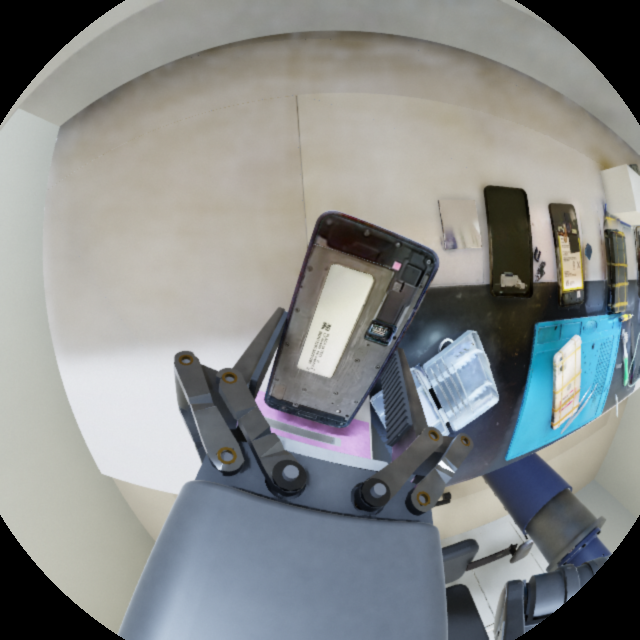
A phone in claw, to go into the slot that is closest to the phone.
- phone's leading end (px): (305, 415)
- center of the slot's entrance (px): (296, 430)
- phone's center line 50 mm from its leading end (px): (325, 372)
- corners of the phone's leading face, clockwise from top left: (269, 400), (341, 422), (341, 429), (266, 407)
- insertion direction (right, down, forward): [-0.32, 0.83, 0.46]
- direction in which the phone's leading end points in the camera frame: [-0.31, 0.83, 0.47]
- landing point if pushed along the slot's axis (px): (297, 432)
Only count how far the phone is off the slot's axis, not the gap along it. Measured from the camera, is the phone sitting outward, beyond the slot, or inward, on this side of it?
Inward
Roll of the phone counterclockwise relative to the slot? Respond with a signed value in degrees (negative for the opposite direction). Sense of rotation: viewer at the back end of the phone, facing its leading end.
-1
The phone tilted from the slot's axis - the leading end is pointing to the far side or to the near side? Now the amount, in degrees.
far side, 1 degree
